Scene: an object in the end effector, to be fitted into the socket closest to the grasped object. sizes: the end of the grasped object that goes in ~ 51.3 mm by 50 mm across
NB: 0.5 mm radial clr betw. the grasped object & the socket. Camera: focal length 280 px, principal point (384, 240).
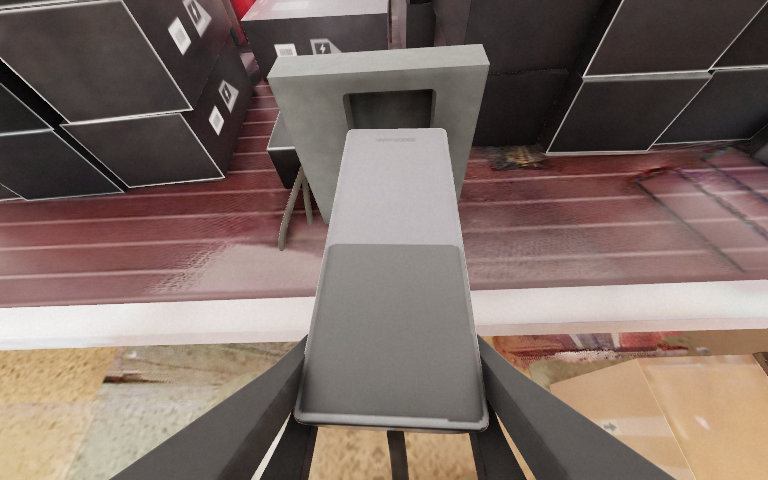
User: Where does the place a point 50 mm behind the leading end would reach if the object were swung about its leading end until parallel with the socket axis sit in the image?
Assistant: (396, 235)

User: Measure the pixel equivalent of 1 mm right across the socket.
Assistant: 1.6

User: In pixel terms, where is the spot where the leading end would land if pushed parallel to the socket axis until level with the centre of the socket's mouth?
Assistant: (396, 138)

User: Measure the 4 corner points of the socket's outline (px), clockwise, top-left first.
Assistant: (341, 93), (437, 88), (430, 162), (355, 165)

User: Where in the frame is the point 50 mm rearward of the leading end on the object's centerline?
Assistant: (395, 233)

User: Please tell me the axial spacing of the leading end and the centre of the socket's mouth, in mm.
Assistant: 25.2 mm

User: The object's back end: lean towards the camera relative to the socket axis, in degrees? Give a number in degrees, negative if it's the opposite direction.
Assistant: 1

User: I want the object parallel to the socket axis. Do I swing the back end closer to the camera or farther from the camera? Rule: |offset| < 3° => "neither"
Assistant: neither

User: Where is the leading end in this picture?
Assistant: (396, 165)

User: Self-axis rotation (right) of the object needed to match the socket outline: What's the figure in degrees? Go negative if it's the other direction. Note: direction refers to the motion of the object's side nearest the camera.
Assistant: -2

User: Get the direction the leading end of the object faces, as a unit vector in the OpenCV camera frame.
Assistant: [0.04, -0.82, 0.58]

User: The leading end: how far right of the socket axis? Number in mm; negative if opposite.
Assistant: 3.6

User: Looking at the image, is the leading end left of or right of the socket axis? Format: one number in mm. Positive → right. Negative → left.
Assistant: 3.6

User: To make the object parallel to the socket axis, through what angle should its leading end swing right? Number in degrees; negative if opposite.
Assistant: -1

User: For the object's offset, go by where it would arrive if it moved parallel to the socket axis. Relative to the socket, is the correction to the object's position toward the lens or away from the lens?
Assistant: Toward the lens

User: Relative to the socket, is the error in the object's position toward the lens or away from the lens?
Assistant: Away from the lens

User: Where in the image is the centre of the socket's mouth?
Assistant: (390, 132)
